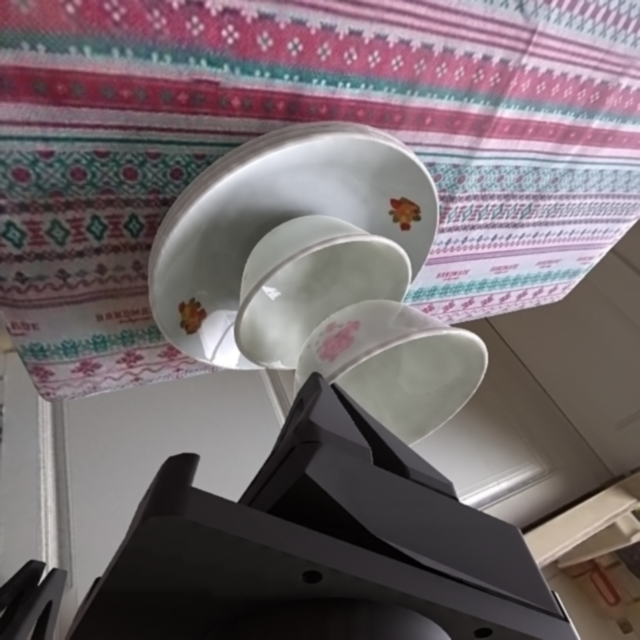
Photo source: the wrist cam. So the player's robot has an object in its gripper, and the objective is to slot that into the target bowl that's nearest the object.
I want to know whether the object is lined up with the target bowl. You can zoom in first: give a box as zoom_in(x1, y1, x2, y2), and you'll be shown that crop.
zoom_in(140, 180, 490, 530)
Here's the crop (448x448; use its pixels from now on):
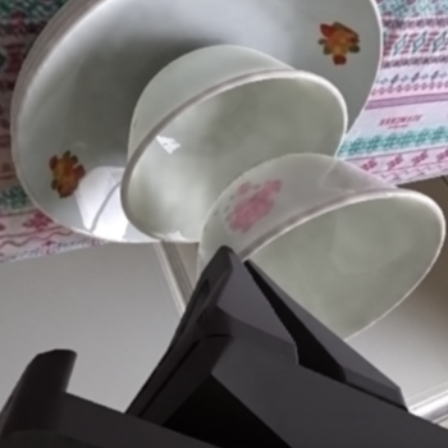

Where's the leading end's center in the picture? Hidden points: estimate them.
(268, 198)

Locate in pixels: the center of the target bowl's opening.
(241, 169)

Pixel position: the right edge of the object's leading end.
(319, 169)

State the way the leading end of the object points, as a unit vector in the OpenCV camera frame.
[-0.36, -0.66, 0.66]

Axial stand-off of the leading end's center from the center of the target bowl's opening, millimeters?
11 mm

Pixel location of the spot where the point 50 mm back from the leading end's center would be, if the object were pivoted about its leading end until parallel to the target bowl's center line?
(320, 292)

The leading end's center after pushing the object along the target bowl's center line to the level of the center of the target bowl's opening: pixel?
(258, 180)

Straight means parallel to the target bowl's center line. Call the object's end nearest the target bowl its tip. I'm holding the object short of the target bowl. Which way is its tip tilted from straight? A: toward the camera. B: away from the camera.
B

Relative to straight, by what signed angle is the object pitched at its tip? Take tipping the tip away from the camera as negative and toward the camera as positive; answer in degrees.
-7°

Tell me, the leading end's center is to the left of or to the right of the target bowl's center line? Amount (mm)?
right, 4 mm

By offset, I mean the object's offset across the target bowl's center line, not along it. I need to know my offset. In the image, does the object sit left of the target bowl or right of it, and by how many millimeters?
Right of it, 4 mm

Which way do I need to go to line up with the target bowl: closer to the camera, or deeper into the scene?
Closer to the camera.

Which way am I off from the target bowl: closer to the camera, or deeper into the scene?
Deeper into the scene.

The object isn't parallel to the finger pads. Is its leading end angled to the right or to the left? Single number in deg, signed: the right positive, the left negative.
-26

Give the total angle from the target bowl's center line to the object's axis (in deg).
8°

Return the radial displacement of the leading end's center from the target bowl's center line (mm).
16 mm
